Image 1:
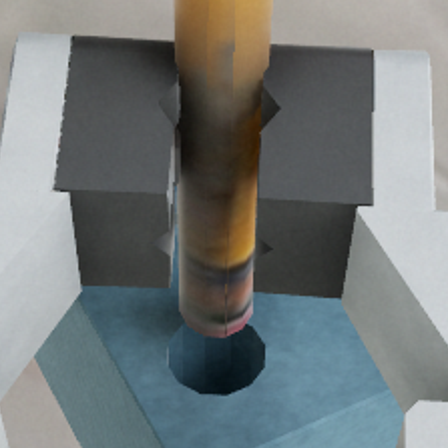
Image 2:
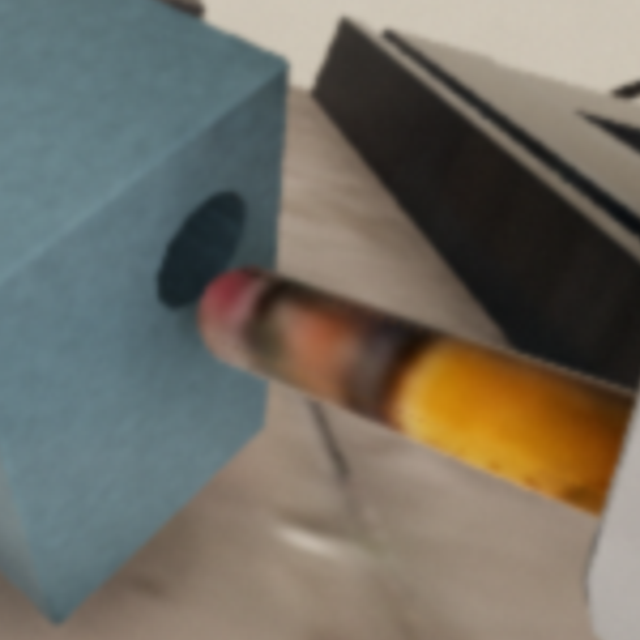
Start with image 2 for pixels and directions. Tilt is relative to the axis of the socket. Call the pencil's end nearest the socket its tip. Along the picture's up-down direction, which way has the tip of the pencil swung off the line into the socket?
Downward

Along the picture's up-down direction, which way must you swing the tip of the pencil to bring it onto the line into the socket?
Upward

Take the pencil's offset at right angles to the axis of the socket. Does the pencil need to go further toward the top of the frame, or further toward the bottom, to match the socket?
Further toward the top

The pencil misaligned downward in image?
Yes

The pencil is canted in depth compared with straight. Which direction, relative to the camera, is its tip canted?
Away from the camera

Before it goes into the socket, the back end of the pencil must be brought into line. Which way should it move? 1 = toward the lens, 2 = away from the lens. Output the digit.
2

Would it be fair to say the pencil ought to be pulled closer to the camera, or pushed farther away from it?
pulled

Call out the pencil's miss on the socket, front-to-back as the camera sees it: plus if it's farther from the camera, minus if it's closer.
+2 mm
